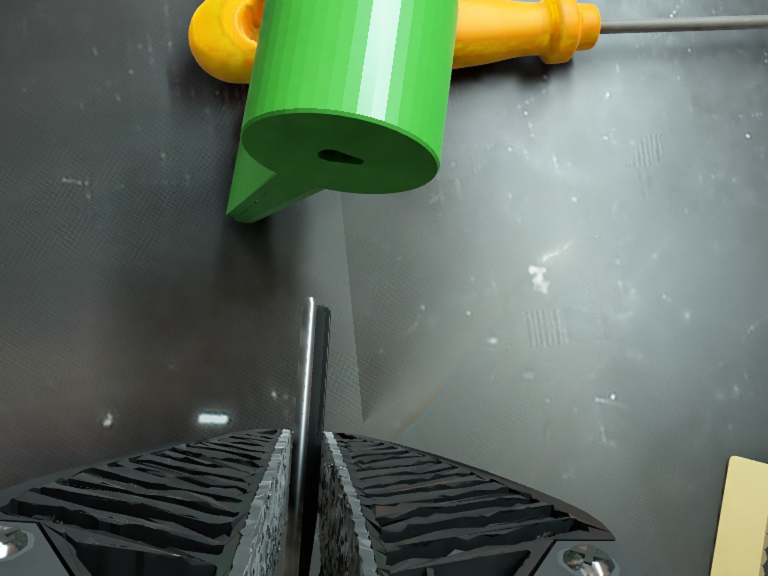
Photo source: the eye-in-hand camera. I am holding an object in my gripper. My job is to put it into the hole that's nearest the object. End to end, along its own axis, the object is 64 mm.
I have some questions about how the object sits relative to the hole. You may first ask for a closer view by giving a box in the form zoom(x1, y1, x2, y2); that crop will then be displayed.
zoom(140, 0, 600, 460)
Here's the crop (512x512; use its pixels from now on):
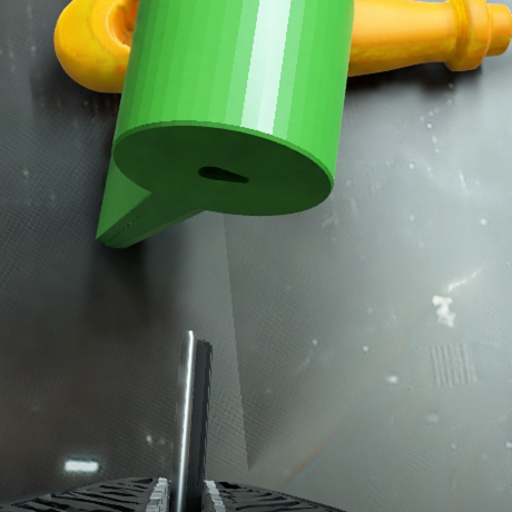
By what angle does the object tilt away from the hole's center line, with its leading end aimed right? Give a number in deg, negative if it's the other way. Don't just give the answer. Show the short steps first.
Leading end at [197, 332]
20 mm back along its center line: [188, 463]
If it were straight, that would be at [177, 462]
The difference has a component of 10.7 px right
At about 6.69 px/mm, that's 10.7 / 6.69 = 1.6 mm
Its rear end leans asin(1.6 / 20) = 5° that way, so its leading end points left
Final answer: -5
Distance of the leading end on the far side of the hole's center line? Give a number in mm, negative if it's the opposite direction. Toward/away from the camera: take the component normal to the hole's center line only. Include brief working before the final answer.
Leading end at [197, 332], hole at [222, 176]
Gap along the axis ≈ 25.5 mm
Pushed straight in, it lands at [221, 180]
Its miss has a component of 3.7 px to the far side
Scale that way ≈ 2.32 px/mm
Offset = 3.7 / 2.32 = 1.6 mm
Final answer: 1.6
